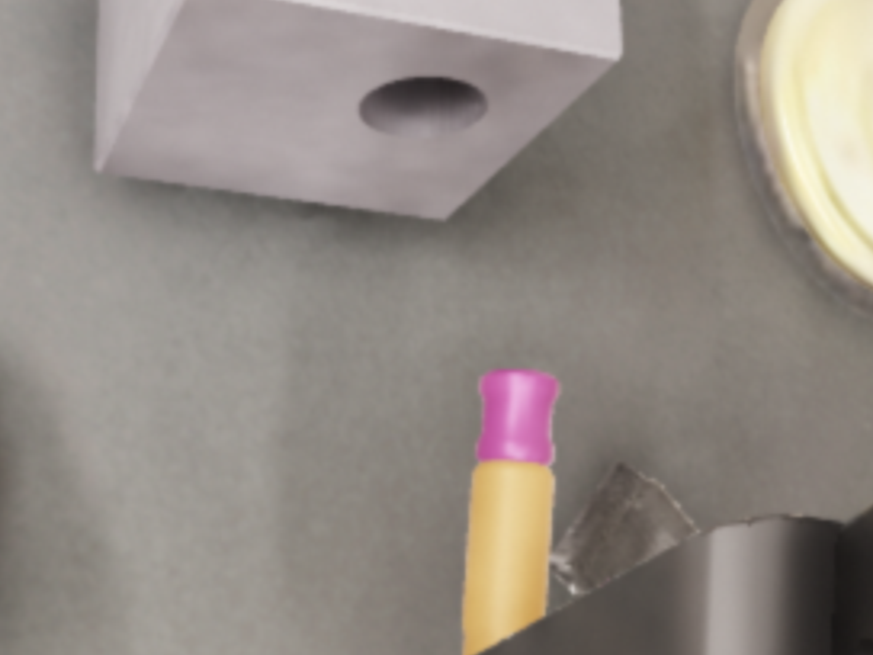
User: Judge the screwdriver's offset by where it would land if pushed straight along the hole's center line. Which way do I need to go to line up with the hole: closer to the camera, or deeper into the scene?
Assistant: Deeper into the scene.
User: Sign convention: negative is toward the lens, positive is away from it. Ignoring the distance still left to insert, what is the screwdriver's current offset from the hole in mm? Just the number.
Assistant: -1.7
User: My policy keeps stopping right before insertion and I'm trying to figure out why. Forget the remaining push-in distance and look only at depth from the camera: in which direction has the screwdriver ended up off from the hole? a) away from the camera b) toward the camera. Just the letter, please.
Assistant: b
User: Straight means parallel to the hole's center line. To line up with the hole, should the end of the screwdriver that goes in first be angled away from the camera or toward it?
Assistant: away
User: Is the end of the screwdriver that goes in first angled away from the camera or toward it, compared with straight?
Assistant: toward
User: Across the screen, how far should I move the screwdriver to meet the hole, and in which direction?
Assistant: 9.1 mm to the left
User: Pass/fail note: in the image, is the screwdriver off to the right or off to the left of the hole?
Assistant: Off to the right
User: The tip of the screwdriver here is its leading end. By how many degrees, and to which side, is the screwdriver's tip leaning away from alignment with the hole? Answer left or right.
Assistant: 5 degrees, right
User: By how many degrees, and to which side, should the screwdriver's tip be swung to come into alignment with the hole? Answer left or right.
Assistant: 5 degrees, left
